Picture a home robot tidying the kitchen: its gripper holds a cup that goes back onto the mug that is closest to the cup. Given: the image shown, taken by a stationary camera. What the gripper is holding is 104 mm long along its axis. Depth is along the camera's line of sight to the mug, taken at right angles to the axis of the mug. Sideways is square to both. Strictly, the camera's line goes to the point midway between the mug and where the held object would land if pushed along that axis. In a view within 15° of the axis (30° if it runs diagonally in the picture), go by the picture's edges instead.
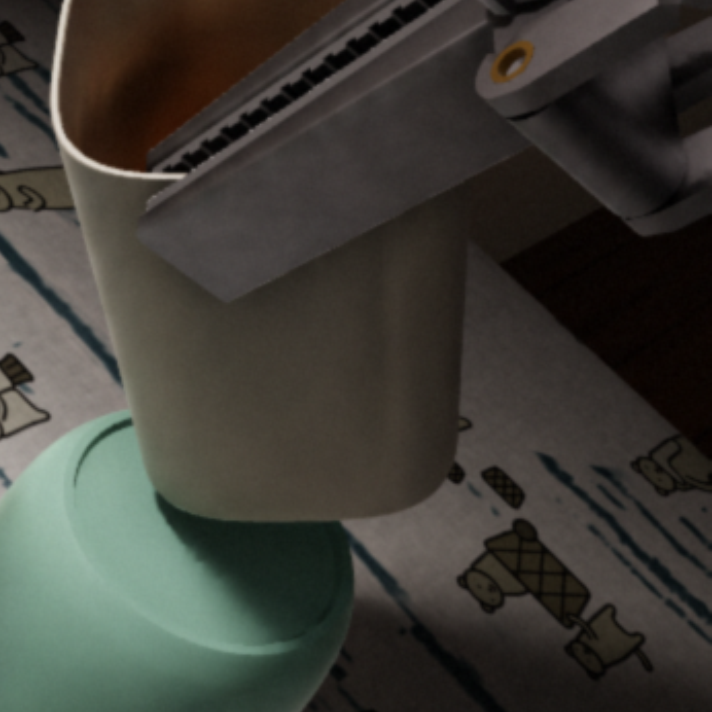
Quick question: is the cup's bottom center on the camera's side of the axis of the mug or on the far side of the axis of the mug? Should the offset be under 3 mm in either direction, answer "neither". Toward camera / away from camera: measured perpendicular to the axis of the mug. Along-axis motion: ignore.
far side
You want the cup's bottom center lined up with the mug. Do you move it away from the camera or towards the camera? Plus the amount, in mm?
towards, 24.4 mm
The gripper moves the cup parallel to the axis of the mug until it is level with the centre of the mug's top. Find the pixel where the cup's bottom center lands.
(249, 458)
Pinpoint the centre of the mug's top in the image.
(210, 523)
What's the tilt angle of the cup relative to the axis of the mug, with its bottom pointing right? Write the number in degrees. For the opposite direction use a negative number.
+24
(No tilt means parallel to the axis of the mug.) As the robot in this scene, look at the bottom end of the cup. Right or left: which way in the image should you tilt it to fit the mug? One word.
left
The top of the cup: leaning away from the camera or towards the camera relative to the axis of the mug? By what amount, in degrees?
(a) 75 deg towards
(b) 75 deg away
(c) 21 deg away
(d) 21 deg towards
d
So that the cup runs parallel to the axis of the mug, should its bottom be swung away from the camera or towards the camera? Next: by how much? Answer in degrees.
towards, 21 deg
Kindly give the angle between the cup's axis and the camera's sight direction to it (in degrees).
37 deg
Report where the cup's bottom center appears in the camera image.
(295, 398)
